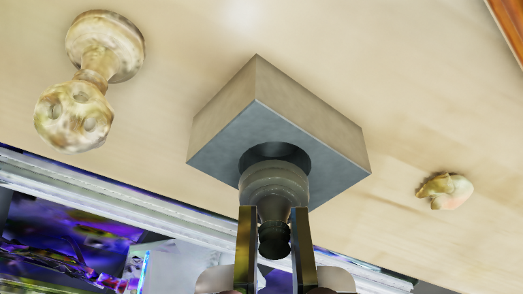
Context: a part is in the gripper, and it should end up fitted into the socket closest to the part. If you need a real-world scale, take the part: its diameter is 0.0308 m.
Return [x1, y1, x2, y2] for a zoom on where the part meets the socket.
[150, 74, 370, 294]
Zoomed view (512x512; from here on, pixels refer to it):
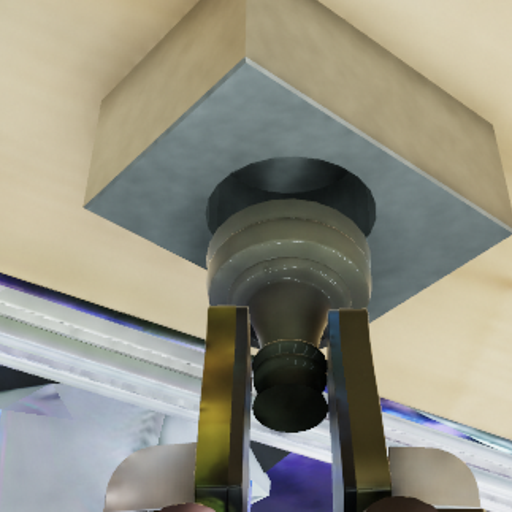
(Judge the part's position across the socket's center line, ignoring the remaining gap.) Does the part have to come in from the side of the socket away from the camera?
Yes
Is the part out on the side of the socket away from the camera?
Yes
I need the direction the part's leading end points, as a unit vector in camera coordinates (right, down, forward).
[0.01, -0.61, 0.79]
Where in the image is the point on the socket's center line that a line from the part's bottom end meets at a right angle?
(291, 246)
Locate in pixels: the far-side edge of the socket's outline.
(291, 268)
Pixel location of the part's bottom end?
(288, 262)
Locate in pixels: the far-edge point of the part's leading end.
(289, 319)
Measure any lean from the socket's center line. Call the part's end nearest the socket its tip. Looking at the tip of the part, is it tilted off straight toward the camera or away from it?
Away
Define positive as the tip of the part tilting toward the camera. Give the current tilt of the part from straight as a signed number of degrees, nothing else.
-9
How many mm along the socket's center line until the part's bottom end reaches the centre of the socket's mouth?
7 mm
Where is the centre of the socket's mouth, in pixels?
(290, 216)
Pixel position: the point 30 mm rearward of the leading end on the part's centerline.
(290, 387)
